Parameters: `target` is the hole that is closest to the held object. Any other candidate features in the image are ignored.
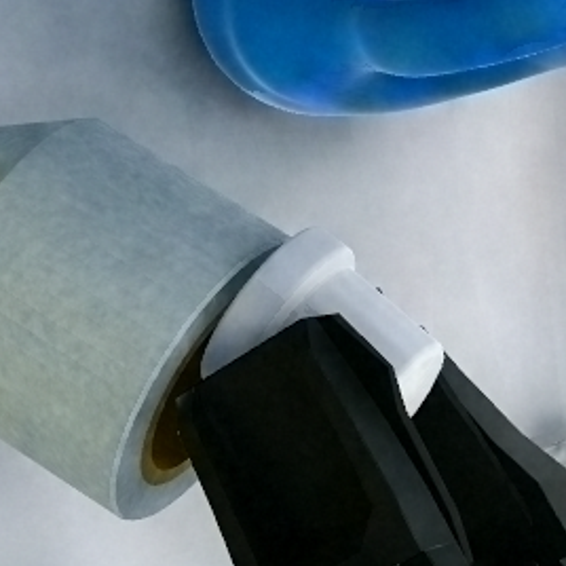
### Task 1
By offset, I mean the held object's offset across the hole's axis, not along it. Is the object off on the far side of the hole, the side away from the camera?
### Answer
No
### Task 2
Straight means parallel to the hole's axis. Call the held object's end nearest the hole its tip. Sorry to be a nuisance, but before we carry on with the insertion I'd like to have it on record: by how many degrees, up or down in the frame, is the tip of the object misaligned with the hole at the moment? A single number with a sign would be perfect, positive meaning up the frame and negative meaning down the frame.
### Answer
+5°
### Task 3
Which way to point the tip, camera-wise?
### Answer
Away from the camera.
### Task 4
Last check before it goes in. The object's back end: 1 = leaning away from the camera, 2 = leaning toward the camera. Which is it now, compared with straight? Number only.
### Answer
1
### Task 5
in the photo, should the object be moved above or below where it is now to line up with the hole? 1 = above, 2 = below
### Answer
2
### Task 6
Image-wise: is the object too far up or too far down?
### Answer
Too far up
